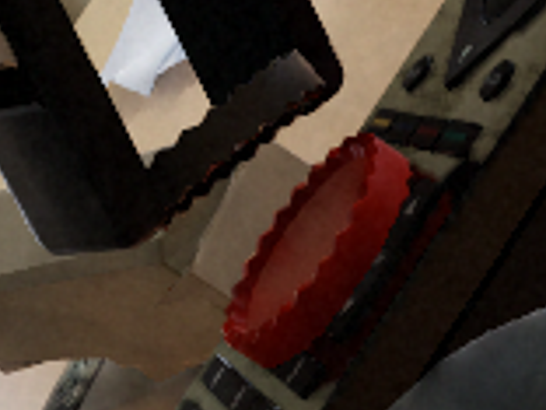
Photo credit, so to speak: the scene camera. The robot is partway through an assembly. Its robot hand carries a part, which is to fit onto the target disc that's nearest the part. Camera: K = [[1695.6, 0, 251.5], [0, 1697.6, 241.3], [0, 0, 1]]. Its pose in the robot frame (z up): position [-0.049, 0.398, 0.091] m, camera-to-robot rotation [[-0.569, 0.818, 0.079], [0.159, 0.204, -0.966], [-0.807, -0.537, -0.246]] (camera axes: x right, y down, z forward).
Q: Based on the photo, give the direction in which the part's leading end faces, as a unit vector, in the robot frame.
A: [0.27, 0.28, -0.92]
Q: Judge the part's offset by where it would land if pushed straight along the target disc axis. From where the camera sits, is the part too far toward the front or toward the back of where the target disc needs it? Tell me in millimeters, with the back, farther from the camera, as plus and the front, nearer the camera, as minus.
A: +2.8 mm
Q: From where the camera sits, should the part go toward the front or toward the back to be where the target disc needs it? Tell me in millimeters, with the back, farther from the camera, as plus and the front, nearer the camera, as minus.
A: -2.8 mm
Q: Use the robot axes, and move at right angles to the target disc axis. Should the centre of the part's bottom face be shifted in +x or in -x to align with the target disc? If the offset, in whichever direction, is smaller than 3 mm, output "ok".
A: ok
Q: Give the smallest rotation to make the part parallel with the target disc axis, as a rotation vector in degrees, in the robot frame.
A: [-16, 16, 0]
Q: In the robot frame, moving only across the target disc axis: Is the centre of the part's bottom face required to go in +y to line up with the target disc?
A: yes
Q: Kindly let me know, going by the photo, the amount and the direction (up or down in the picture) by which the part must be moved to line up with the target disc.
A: Down, 2.4 mm
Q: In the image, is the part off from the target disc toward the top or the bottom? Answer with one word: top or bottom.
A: top
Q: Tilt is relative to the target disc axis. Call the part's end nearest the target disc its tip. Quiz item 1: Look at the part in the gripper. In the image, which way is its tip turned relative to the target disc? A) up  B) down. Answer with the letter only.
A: B
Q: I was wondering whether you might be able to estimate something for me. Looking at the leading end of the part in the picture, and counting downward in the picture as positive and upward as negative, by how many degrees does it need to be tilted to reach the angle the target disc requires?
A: -17°
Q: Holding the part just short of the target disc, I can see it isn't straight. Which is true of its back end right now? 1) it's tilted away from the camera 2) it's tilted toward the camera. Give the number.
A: 1
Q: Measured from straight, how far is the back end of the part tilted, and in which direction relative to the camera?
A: 16°, away from the camera
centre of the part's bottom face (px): (229, 170)
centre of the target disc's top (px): (295, 236)
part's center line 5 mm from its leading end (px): (205, 140)
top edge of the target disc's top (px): (367, 129)
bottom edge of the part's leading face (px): (131, 251)
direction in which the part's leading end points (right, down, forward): [0.63, 0.77, -0.02]
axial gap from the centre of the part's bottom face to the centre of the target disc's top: 1.15 cm
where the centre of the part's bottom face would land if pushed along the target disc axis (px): (300, 218)
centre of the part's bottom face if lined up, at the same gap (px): (223, 188)
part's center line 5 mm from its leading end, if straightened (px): (198, 148)
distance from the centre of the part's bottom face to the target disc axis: 0.36 cm
